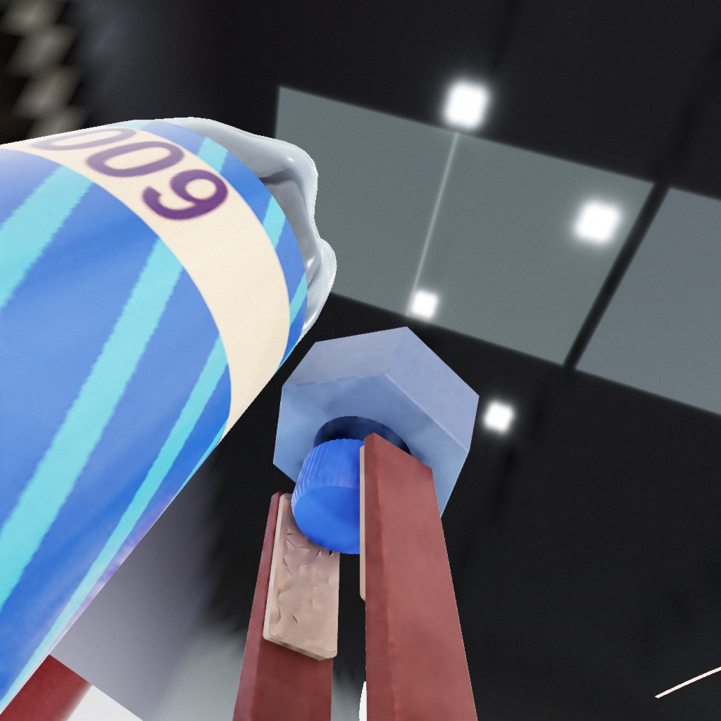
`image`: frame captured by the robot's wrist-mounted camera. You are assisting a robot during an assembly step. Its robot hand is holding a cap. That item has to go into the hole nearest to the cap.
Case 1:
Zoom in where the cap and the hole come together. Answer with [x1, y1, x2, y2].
[270, 360, 460, 550]
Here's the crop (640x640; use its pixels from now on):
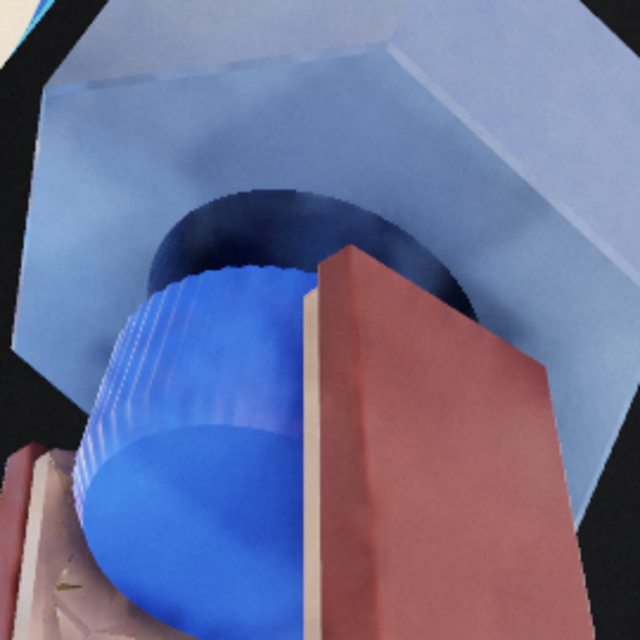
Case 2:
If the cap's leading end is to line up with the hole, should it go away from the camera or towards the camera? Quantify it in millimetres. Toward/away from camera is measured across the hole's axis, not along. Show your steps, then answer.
Leading end at [282, 397], hole at [312, 332]
Gap along the axis ≈ 5.5 mm
Pushed straight in, it lands at [300, 354]
Its miss has a component of 25.2 px away from the camera
Scale that way ≈ 8.01 px/mm
Offset = 25.2 / 8.01 = 3.1 mm
Answer: 3.1 mm towards
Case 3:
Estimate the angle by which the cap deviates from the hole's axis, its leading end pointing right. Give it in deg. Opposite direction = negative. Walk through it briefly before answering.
Leading end at [282, 397]
10 mm back along its center line: [261, 486]
If it were straight, that would be at [246, 480]
The difference has a component of 16.4 px right
At about 12.21 px/mm, that's 16.4 / 12.21 = 1.3 mm
Its rear end leans asin(1.3 / 10) = 7° that way, so its leading end points left
Answer: -7
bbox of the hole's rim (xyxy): [148, 190, 485, 462]
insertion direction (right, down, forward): [0.29, -0.50, 0.81]
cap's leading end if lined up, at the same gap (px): [294, 374]
